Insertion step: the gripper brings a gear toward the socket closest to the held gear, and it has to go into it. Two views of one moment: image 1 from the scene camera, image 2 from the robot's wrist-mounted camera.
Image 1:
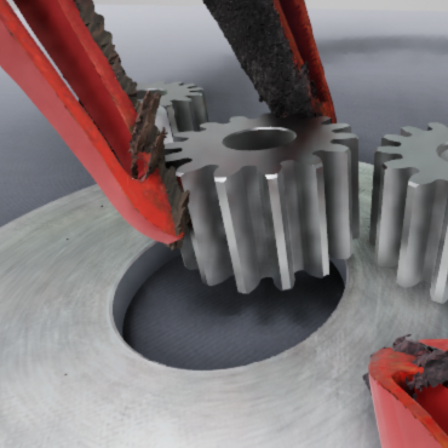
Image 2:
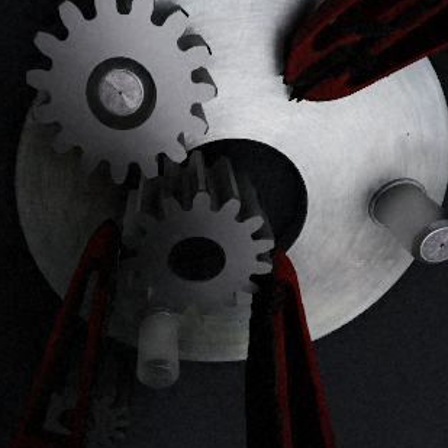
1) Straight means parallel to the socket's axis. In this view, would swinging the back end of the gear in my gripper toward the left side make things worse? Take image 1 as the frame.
Yes

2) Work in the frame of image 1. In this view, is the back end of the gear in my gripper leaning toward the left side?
Yes

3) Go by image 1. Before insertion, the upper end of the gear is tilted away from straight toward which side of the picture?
Left

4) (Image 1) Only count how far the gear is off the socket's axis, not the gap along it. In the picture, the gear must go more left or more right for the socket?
More left

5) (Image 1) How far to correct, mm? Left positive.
9.6 mm

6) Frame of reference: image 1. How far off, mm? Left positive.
-9.6 mm

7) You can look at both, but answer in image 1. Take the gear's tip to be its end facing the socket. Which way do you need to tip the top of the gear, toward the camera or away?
toward

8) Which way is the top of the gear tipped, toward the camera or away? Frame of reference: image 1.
away

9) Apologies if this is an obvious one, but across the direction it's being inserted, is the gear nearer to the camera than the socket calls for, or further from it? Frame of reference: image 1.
further

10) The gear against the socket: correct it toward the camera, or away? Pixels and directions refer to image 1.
toward the camera

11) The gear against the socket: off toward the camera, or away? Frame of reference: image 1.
away
